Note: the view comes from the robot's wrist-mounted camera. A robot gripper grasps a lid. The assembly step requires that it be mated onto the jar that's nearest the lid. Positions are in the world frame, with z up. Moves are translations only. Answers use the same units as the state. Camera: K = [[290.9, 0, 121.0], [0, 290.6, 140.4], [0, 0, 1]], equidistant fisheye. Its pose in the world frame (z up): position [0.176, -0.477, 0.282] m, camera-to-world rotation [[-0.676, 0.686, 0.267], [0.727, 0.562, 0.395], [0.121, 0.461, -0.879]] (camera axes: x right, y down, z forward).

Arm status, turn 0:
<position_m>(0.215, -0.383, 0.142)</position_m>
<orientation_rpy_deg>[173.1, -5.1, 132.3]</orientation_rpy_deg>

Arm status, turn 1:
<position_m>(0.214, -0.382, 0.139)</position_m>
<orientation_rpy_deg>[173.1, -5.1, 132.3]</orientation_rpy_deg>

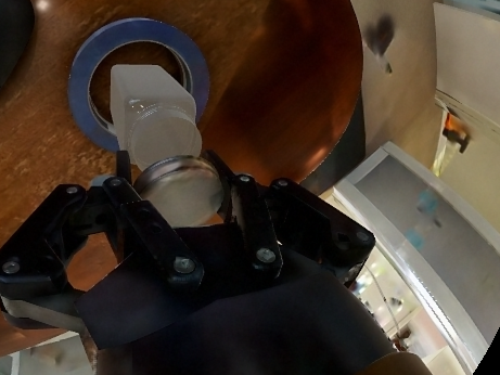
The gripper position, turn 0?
(0.215, -0.383, 0.142)

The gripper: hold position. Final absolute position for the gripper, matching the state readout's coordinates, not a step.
(0.214, -0.382, 0.139)

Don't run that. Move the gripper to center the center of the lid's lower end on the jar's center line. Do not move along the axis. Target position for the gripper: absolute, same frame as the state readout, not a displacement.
(0.203, -0.393, 0.139)
